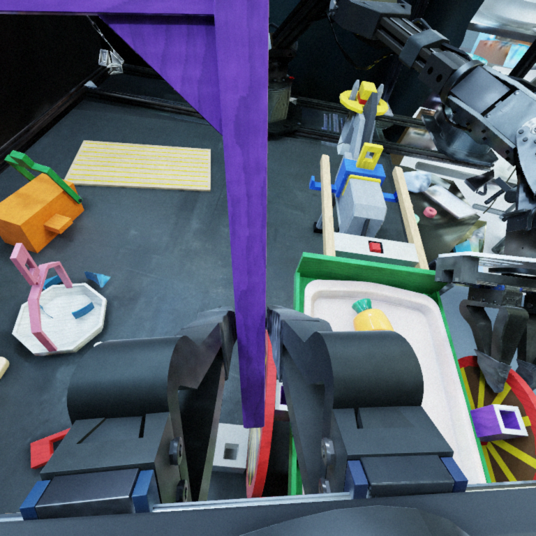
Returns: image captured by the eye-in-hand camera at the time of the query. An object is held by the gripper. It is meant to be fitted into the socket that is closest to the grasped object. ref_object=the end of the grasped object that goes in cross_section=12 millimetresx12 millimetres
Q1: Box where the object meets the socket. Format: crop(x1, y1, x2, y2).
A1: crop(180, 360, 330, 510)
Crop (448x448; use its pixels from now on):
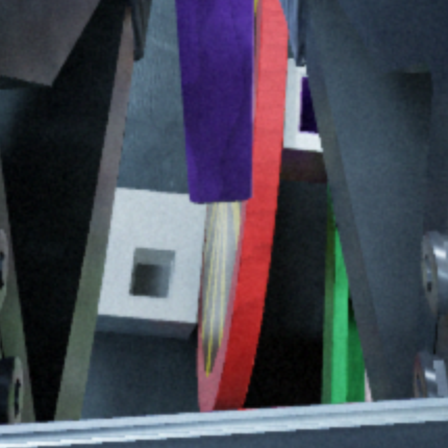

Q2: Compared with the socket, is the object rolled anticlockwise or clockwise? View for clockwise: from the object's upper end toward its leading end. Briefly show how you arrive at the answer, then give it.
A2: Across its leading end, its midline runs from (194, 181) to (245, 178)
Matched to the socket, that would run from (194, 178) to (245, 181)
So it's rolled about 6° anticlockwise
So: anticlockwise

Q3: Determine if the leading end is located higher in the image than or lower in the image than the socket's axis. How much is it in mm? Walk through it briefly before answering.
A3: Leading end at (220, 180), socket at (152, 272)
Gap along the axis ≈ 136.2 mm
Pushed straight in, it lands at (173, 293)
Its miss has a component of 20.6 px toward the bottom of the picture
Scale that way ≈ 3.71 px/mm
Offset = 20.6 / 3.71 = 5.6 mm
So: lower, 5.6 mm

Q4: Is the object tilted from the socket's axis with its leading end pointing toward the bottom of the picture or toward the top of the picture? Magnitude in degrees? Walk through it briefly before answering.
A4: Leading end at (220, 180)
50 mm back along its center line: (215, 26)
If it were straight, that would be at (254, 97)
The difference has a component of 73.4 px toward the top of the picture
At about 6.19 px/mm, that's 73.4 / 6.19 = 11.9 mm
Its upper end leans asin(11.9 / 50) = 14° that way, so its leading end points toward the bottom of the picture
So: down, 14°

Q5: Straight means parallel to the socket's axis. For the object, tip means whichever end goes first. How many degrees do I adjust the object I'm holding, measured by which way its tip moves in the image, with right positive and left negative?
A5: -7°

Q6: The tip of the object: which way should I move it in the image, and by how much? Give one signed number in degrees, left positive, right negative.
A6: 7°
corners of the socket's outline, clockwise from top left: (134, 246), (176, 250), (171, 299), (128, 295)
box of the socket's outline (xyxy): [128, 246, 176, 299]
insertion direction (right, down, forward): [-0.14, 0.63, 0.76]
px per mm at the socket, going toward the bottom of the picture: 3.7
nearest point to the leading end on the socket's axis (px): (187, 149)
